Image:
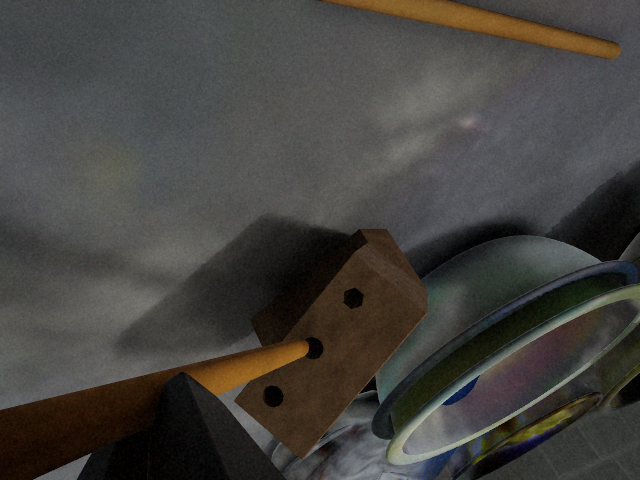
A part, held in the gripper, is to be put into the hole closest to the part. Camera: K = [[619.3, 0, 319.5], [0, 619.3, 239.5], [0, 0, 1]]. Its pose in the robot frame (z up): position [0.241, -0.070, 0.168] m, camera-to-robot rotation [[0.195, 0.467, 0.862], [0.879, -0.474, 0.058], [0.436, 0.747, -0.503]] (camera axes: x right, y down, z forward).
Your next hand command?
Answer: Tilt the part's rear end 10° down in the image, pivoting on its leading end. Move the part 0.0035 m right and 0.0010 m down in the image. Then slide it straight in.

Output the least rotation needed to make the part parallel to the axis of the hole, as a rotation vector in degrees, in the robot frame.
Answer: [1, 8, 6]

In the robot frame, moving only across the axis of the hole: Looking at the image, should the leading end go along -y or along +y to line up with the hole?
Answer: +y

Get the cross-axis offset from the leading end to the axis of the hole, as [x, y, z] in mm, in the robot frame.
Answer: [0.7, 2.5, 2.5]

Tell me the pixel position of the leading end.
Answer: [300, 347]

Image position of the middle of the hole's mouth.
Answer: [312, 348]

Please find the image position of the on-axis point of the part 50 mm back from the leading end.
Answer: [265, 359]

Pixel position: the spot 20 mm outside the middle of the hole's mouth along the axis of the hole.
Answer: [300, 363]

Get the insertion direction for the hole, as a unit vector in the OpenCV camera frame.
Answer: [0.17, -0.07, 0.98]

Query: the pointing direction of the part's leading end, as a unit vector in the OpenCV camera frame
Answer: [0.16, 0.11, 0.98]

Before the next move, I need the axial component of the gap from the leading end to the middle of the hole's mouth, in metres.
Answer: 0.0032 m

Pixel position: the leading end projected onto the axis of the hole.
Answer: [310, 350]

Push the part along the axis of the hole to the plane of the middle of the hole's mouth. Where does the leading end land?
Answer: [302, 345]
